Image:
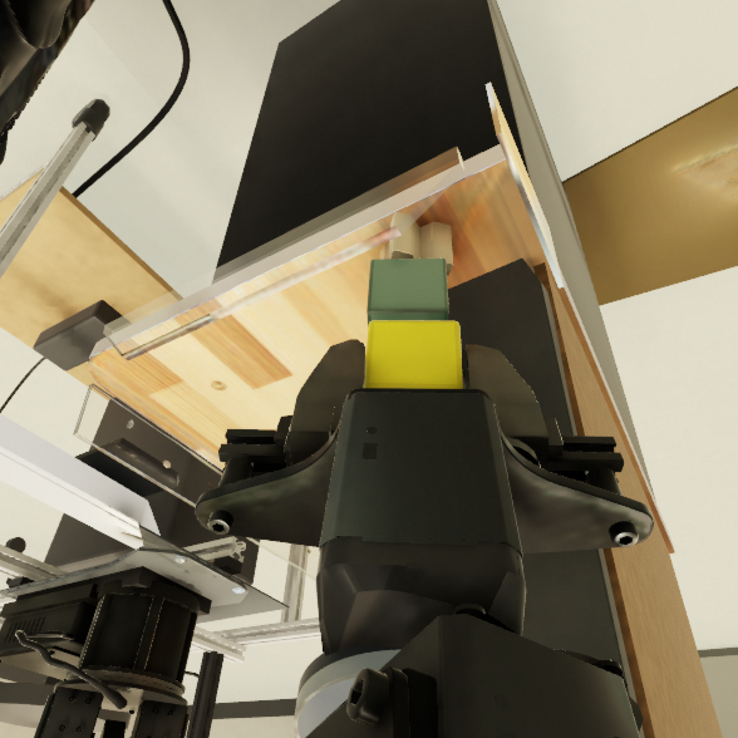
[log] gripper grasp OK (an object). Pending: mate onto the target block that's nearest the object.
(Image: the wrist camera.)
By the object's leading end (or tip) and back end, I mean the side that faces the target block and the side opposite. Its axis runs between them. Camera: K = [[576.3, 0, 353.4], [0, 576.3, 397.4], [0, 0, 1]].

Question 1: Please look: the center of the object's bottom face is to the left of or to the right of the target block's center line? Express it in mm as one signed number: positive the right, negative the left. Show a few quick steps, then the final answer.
Leading end at (411, 379), target block at (407, 340)
Gap along the axis ≈ 18.5 mm
Pushed straight on, it lands at (411, 341)
Its miss has a component of 4.4 px to the right
Scale that way ≈ 2.7 px/mm
Offset = 4.4 / 2.7 = 1.6 mm
So: 1.6

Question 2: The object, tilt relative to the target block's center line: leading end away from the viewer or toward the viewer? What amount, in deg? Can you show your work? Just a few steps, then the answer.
Leading end at (411, 379)
10 mm back along its center line: (411, 402)
If it were straight, that would be at (411, 402)
The difference has a component of 0.0 px toward the viewer
At about 1.79 px/mm, that's 0.0 / 1.79 = 0.0 mm
Its back end leans asin(0.0 / 10) = 0° that way
So: 0 deg

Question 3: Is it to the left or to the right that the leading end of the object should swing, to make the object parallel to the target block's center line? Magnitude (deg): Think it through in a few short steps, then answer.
Leading end at (411, 379)
10 mm back along its center line: (411, 402)
If it were straight, that would be at (411, 402)
The difference has a component of 0.3 px to the left
At about 2.94 px/mm, that's 0.3 / 2.94 = 0.1 mm
Its back end leans asin(0.1 / 10) = 1° that way, so its leading end points to the right
So: 1 deg left

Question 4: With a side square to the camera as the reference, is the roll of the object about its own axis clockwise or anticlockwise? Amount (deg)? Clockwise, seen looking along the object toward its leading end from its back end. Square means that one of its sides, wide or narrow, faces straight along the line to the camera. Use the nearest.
1 deg clockwise
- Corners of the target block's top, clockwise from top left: (366, 311), (449, 310), (444, 366), (369, 366)
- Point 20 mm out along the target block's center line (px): (407, 381)
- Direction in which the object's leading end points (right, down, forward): [0.07, -0.79, 0.62]
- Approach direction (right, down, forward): [0.06, -0.79, 0.61]
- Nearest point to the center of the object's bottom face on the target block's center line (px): (407, 378)
